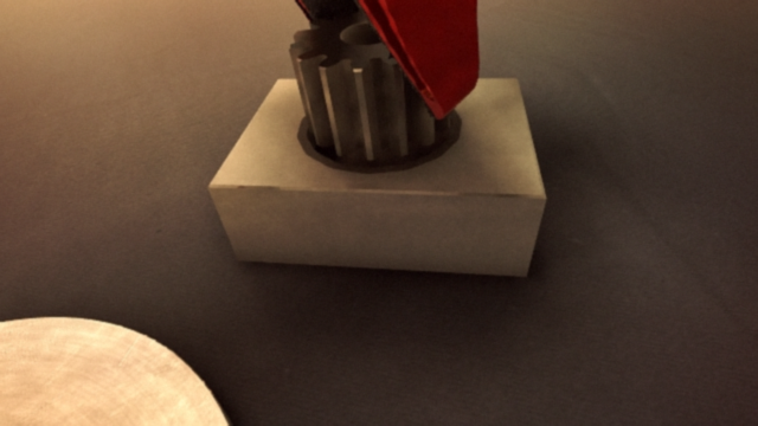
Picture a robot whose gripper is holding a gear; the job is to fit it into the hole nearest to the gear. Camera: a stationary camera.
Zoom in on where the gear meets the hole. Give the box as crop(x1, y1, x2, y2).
crop(250, 0, 520, 270)
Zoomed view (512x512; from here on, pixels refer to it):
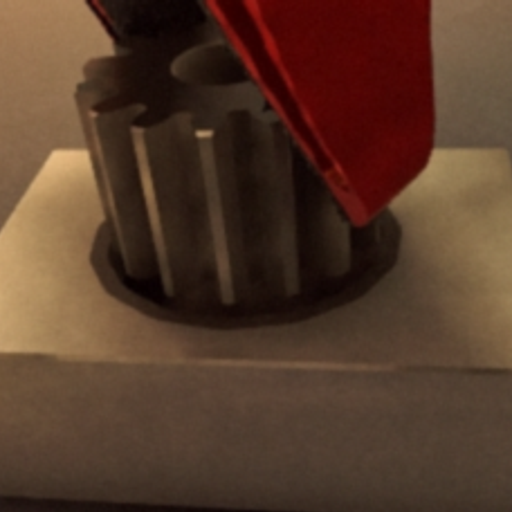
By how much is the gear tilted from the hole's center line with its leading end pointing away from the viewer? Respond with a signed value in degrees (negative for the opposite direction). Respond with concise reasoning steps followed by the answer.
If it were straight, the gear would be seen about 60° from end-on
It's seen about 59° from end-on
Its top leans 60 - 59 = 1° toward the viewer, so its leading end points away from the viewer
Answer: 1
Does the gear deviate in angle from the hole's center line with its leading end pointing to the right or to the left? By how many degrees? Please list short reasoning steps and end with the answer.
Leading end at (247,223)
20 mm back along its center line: (232,98)
If it were straight, that would be at (239,96)
The difference has a component of 6.4 px to the left
At about 7.15 px/mm, that's 6.4 / 7.15 = 0.9 mm
Its top leans asin(0.9 / 20) = 3° that way, so its leading end points to the right
Answer: right, 3°
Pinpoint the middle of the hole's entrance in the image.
(244,235)
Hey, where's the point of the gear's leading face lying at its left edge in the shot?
(113,237)
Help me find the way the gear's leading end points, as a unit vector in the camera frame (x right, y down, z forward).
[0.10, 0.72, 0.69]
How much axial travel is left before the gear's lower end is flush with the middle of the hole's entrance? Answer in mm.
3.4 mm
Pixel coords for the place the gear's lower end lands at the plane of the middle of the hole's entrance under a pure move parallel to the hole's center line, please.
(248,241)
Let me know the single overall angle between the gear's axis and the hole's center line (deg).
3°
